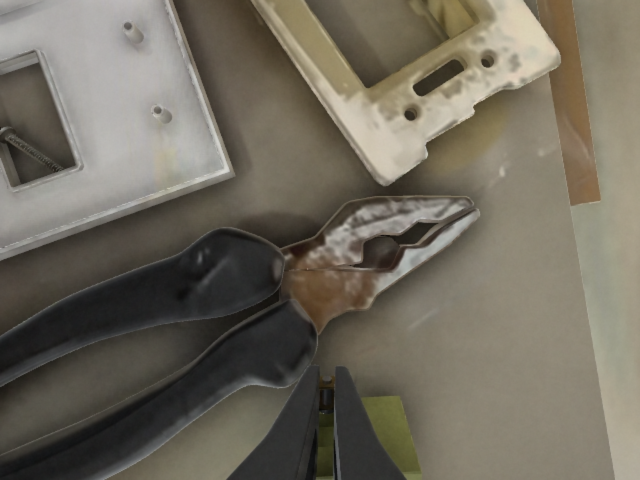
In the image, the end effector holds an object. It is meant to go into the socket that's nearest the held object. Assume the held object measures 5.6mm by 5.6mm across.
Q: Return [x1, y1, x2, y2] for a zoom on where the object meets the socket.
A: [250, 320, 410, 480]
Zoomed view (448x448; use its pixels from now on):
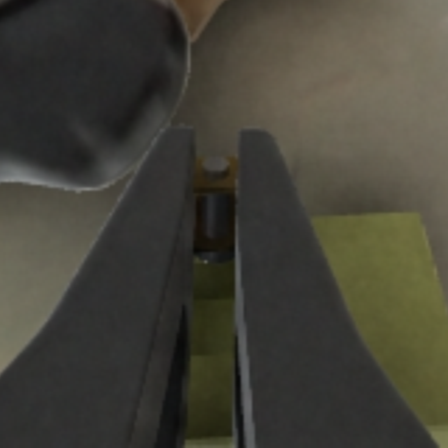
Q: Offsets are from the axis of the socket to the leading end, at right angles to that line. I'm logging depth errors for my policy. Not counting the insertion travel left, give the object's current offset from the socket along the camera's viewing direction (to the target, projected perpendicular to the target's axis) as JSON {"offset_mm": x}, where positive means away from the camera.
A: {"offset_mm": -3.2}
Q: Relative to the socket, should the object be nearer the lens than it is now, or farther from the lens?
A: Farther
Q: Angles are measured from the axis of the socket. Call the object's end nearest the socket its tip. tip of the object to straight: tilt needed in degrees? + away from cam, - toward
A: +13°
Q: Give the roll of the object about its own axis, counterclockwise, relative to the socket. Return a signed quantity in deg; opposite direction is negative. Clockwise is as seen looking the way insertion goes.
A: 0
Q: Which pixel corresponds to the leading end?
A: (216, 255)
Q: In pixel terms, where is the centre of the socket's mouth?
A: (218, 305)
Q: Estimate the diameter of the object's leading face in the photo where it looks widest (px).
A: 50 px
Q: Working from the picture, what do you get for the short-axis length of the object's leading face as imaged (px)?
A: 32 px
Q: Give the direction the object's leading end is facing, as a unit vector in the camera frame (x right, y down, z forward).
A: [0.01, 0.98, 0.22]
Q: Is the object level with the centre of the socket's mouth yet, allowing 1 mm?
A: No
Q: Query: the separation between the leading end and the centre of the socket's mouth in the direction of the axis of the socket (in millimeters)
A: 11.5 mm
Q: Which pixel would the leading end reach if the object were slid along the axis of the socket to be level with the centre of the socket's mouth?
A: (217, 333)
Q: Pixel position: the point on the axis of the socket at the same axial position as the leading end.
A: (217, 229)
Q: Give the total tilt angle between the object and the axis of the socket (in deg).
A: 13°
